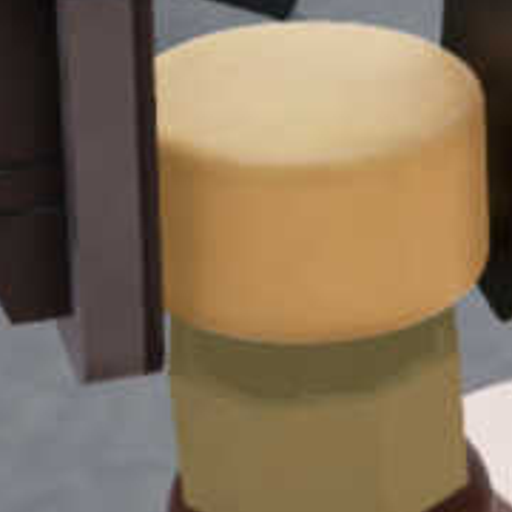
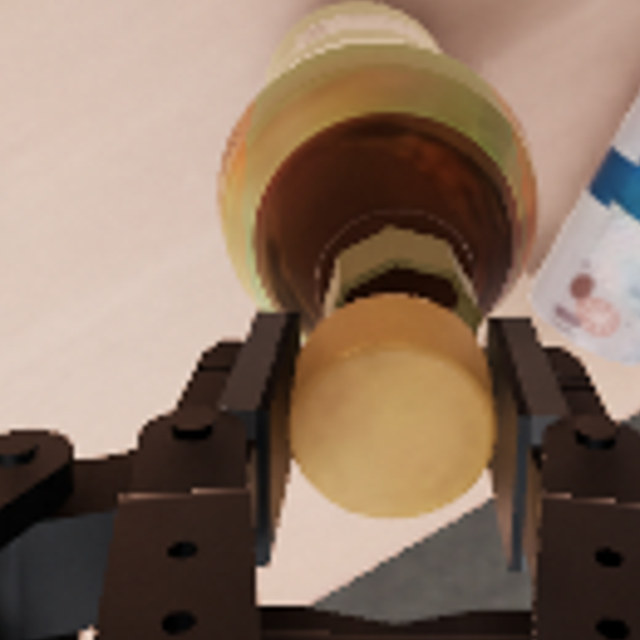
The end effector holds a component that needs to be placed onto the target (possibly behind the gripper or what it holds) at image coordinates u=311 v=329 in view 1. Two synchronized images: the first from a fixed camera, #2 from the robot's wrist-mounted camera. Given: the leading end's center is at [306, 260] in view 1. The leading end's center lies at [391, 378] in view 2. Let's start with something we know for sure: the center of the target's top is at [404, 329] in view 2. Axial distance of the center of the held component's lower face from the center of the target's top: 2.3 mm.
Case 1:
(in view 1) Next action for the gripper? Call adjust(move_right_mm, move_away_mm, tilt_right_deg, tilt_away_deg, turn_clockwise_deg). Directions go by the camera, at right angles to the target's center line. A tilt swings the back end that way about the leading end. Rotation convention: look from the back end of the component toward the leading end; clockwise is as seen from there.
adjust(-0.2, -7.8, -4, -1, 0)
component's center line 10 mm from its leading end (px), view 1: [304, 154]
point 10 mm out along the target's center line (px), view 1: [301, 224]
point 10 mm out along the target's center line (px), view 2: [409, 360]
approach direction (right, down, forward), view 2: [-0.09, -0.29, 0.95]
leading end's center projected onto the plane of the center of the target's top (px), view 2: [391, 371]
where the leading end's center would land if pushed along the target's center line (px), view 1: [309, 283]
